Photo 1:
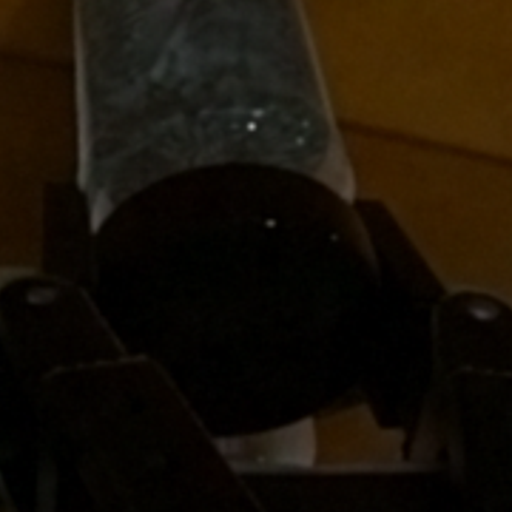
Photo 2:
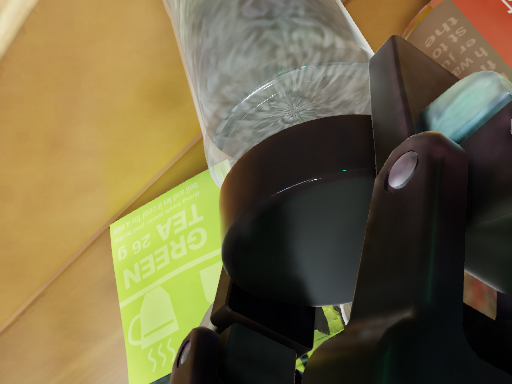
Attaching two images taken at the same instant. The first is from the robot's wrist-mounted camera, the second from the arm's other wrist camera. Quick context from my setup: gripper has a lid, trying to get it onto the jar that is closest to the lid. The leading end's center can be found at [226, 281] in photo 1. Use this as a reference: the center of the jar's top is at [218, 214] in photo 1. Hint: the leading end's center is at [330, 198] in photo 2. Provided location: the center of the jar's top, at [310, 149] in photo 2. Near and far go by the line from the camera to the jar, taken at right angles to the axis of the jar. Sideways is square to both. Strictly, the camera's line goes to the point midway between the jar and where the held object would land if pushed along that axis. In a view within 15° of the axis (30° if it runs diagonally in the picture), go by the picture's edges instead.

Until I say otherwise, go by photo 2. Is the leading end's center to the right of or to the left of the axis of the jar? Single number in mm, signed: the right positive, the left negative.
-0.4
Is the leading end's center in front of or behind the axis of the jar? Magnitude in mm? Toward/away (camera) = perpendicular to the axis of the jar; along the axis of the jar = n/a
0.1 mm behind
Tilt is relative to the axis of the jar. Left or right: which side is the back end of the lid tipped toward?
Left
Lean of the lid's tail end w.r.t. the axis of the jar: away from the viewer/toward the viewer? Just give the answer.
Toward
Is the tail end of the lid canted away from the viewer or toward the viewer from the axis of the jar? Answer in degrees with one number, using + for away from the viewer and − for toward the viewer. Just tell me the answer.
-8
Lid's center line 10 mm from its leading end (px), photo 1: [233, 328]
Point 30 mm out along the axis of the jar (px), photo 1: [242, 377]
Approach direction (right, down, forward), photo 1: [-0.04, -0.80, 0.60]
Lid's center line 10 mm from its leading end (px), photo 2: [339, 240]
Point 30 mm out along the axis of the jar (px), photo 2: [364, 271]
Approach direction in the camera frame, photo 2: [-0.26, -0.79, 0.56]
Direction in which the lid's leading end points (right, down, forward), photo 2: [-0.08, -0.77, 0.63]
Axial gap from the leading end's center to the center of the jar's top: 13.2 mm
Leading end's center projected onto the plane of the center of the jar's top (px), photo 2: [308, 150]
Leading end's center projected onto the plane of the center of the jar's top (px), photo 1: [216, 213]
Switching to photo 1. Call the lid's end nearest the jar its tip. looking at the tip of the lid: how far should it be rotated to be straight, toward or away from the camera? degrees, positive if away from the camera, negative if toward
-11°
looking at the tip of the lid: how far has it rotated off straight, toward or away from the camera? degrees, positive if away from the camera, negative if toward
+11°
